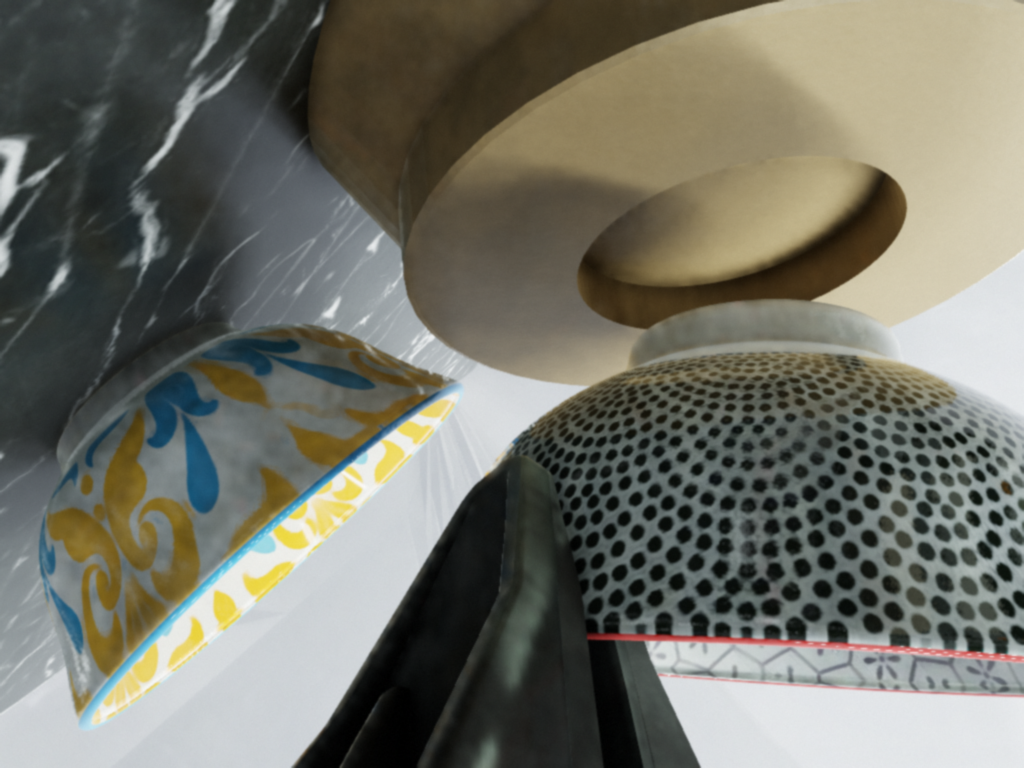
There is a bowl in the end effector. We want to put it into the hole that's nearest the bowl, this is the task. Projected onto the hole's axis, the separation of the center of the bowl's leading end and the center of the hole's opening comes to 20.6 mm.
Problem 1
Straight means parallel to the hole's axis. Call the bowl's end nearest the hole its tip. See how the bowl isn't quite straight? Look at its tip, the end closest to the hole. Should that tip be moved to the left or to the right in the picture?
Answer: Left

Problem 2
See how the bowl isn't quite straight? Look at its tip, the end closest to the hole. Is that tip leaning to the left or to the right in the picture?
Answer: Right
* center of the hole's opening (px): [736, 257]
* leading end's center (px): [758, 352]
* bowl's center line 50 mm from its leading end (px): [766, 624]
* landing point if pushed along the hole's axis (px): [735, 258]
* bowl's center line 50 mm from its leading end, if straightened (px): [825, 621]
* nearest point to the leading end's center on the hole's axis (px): [759, 351]
